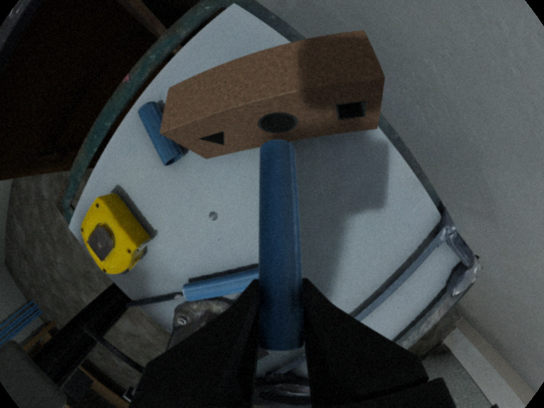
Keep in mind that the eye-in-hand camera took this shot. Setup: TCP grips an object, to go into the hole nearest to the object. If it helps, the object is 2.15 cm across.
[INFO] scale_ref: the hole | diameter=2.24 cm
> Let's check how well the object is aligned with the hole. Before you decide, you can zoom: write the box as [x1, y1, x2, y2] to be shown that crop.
[170, 70, 390, 290]
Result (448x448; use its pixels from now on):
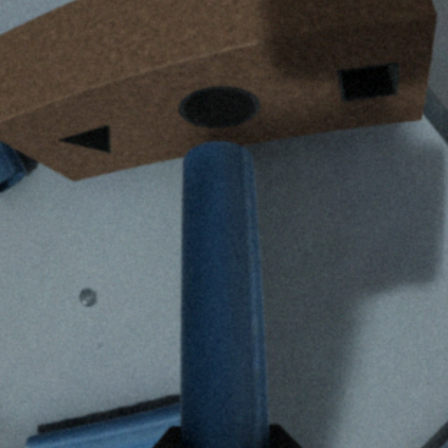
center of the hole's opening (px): (219, 108)
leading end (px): (218, 162)
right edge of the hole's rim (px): (255, 107)
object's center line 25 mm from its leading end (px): (220, 235)
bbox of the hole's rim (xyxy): [183, 89, 255, 125]
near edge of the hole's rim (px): (218, 89)
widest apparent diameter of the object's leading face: 71 px
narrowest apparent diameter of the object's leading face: 42 px
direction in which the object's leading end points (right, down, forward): [-0.01, -0.92, 0.38]
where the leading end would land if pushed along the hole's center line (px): (215, 115)
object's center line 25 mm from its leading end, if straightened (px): (222, 241)
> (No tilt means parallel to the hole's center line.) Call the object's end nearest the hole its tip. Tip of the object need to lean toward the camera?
Yes
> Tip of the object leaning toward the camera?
No
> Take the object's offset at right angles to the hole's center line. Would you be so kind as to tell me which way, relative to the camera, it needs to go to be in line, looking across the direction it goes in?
Toward the camera
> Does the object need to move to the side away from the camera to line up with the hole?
No
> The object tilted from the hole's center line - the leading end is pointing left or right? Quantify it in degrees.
1 degree right
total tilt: 12 degrees
